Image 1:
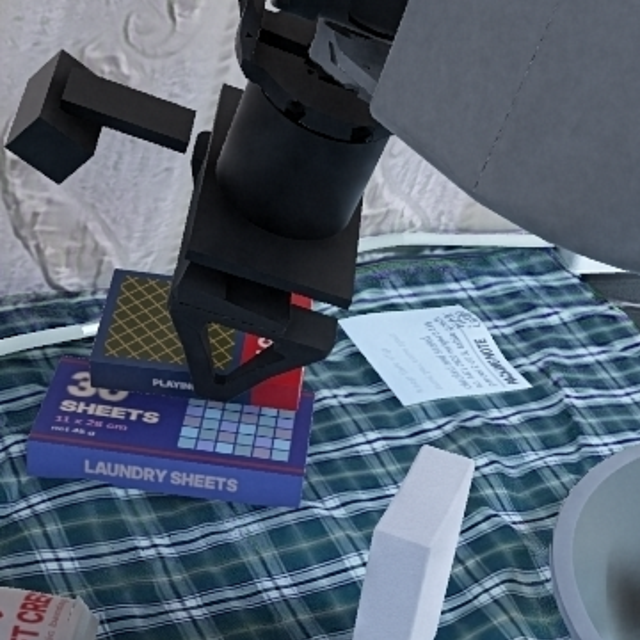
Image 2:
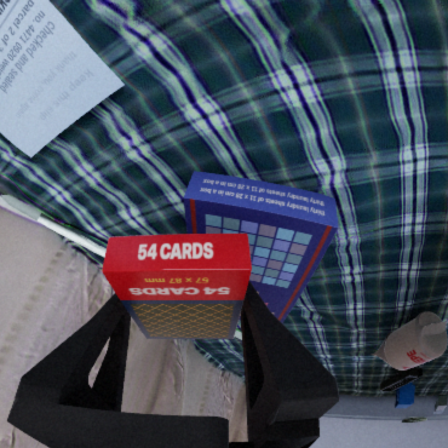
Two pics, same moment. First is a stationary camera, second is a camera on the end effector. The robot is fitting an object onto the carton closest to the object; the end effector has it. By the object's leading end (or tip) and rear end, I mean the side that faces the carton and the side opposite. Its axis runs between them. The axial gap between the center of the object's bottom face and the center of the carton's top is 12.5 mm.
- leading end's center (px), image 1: (204, 353)
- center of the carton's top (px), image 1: (179, 414)
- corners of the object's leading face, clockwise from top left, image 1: (114, 295), (310, 320), (297, 412), (90, 388)
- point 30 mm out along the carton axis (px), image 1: (184, 358)
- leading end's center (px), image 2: (185, 284)
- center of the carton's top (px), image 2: (246, 281)
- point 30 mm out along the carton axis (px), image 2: (236, 330)
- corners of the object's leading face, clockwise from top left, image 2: (107, 236), (248, 232), (232, 314), (147, 314)
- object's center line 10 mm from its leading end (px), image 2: (184, 300)
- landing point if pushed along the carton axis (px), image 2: (190, 265)
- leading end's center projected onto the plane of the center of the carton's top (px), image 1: (202, 375)
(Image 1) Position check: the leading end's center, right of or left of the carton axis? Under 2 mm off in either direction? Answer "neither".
right
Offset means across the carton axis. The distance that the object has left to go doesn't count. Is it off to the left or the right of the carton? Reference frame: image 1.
right
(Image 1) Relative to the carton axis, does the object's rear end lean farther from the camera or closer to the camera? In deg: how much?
13° closer
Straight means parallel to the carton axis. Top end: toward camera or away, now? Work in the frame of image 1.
toward
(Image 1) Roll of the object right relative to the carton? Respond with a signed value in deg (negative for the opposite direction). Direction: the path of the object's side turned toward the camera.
0
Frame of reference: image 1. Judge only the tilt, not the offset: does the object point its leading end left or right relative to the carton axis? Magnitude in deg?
3° right
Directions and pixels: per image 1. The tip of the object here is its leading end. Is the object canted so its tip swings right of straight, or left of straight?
Right
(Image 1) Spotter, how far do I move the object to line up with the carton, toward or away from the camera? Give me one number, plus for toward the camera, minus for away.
+31.8 mm
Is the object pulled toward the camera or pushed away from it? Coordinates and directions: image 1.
pushed
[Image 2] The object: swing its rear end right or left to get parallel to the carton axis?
left
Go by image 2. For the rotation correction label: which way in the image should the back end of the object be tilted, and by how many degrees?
Left, 14°
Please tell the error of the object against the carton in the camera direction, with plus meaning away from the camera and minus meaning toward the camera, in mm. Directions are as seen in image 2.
-2.5 mm
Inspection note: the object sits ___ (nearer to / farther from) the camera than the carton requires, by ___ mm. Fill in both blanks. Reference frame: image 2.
Nearer to, 2.5 mm
